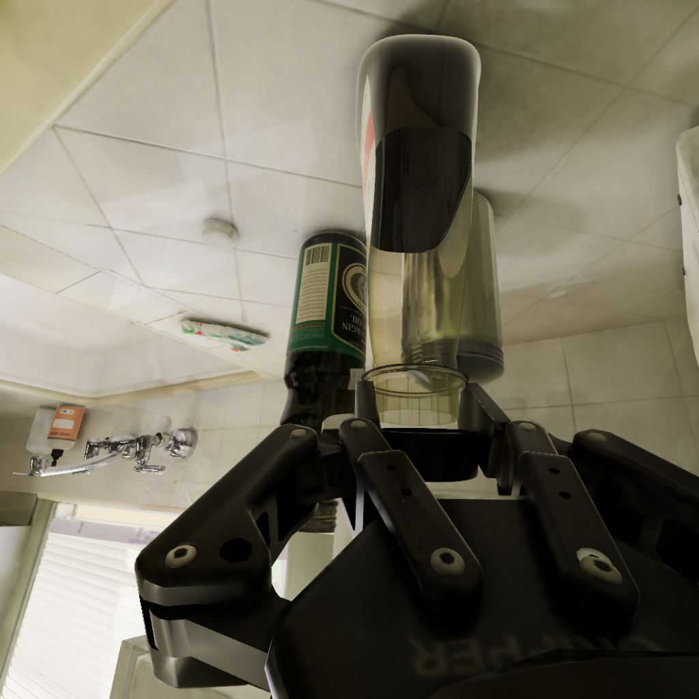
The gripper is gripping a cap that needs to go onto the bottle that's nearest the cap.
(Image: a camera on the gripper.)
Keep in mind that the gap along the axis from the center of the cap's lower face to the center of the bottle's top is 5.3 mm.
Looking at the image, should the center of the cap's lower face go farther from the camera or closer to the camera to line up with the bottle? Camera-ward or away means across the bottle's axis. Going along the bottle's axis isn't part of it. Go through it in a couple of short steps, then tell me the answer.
Leading end at (422, 429), bottle at (414, 418)
Gap along the axis ≈ 5.3 mm
Pushed straight on, it lands at (422, 416)
Its miss has a component of 2.4 px closer to the camera
Scale that way ≈ 0.51 px/mm
Offset = 2.4 / 0.51 = 4.7 mm
=> Farther
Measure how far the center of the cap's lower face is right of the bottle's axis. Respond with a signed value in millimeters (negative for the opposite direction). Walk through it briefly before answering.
Leading end at (422, 429), bottle at (414, 418)
Gap along the axis ≈ 5.3 mm
Pushed straight on, it lands at (422, 416)
Its miss has a component of 8.4 px right
Scale that way ≈ 2.59 px/mm
Offset = 8.4 / 2.59 = 3.2 mm
=> +3.2
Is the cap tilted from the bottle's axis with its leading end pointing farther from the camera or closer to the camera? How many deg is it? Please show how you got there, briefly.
If it were straight, the cap would be seen about 80° from end-on
It's seen about 93° from end-on
Its tail end leans 93 - 80 = 13° farther from the camera, so its leading end points closer to the camera
=> Closer, 13°
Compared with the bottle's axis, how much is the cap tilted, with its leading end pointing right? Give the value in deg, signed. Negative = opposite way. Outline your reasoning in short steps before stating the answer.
Leading end at (422, 429)
10 mm back along its center line: (422, 456)
If it were straight, that would be at (422, 456)
The difference has a component of 0.0 px left
At about 2.71 px/mm, that's 0.0 / 2.71 = 0.0 mm
Its tail end leans asin(0.0 / 10) = 0° that way
=> 0
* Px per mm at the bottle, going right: 2.5
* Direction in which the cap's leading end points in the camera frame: [0.02, -0.99, 0.15]
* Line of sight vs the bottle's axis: 79°
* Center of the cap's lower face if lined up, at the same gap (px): (414, 431)
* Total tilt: 12°
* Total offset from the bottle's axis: 5.7 mm
